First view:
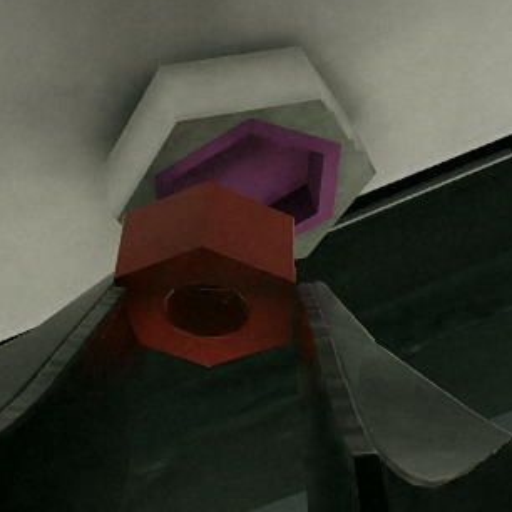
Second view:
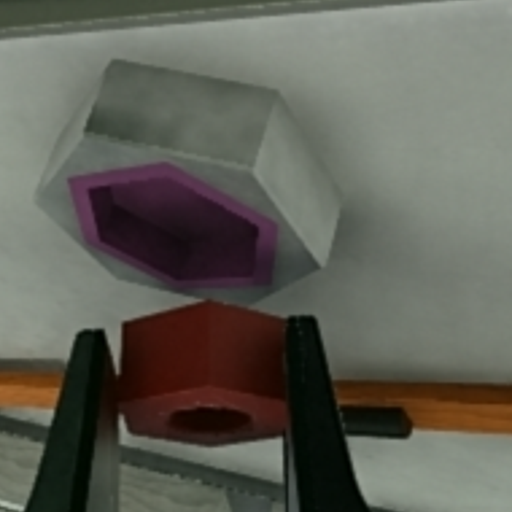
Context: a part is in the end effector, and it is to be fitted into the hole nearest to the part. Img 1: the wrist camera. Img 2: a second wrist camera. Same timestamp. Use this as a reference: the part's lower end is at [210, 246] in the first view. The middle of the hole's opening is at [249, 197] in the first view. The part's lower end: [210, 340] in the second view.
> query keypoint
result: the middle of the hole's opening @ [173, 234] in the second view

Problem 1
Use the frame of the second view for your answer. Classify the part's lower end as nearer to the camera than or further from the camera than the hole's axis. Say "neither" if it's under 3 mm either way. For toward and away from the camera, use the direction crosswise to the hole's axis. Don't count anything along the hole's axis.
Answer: further
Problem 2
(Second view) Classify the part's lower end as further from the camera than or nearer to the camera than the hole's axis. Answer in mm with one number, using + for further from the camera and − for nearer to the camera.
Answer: 3.8
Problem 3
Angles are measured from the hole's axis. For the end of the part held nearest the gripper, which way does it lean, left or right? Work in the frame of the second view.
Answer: right
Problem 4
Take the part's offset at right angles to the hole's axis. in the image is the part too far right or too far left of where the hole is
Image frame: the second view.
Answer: too far right
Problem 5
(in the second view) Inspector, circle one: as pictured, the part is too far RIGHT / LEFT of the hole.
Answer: Right
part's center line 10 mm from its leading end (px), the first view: [207, 292]
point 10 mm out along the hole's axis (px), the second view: [156, 284]
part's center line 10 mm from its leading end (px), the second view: [210, 397]
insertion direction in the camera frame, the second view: [0.29, -0.88, 0.37]
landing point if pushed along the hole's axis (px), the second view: [233, 264]
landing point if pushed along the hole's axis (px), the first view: [193, 185]
